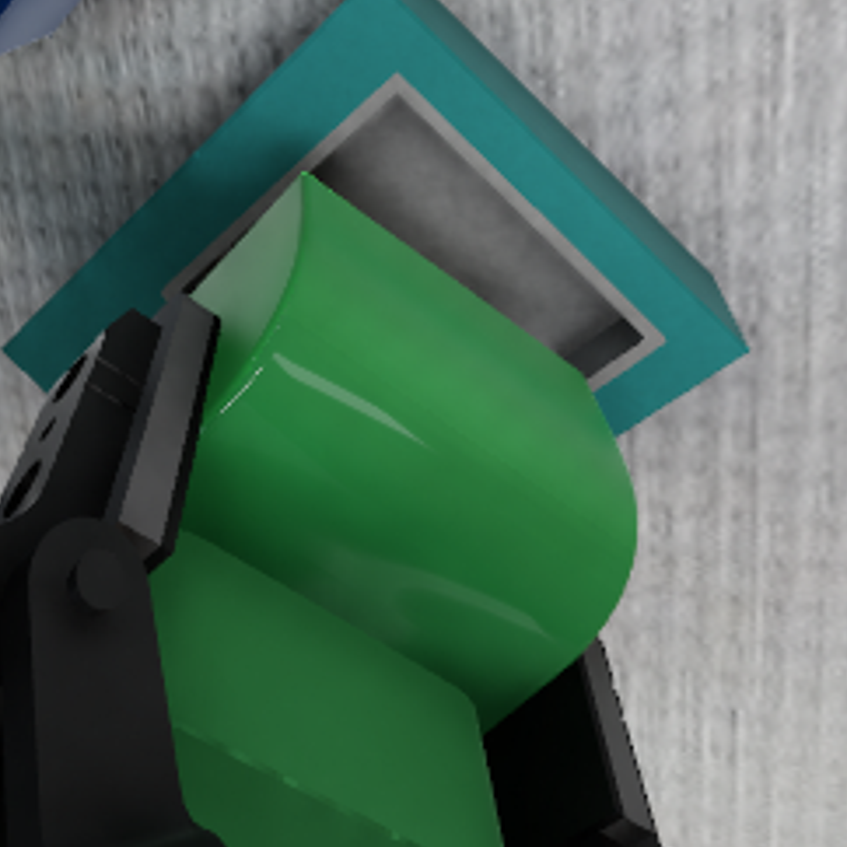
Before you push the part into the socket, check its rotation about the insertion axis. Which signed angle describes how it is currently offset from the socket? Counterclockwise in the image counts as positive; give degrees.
+4°

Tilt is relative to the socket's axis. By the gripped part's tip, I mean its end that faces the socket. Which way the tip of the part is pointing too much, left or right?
It points too much to the left.

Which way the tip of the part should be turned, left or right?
It should be turned to the right.

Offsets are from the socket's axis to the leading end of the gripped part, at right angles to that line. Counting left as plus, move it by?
-7.8 mm

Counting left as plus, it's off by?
7.8 mm

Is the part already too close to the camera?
No

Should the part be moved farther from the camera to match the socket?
No
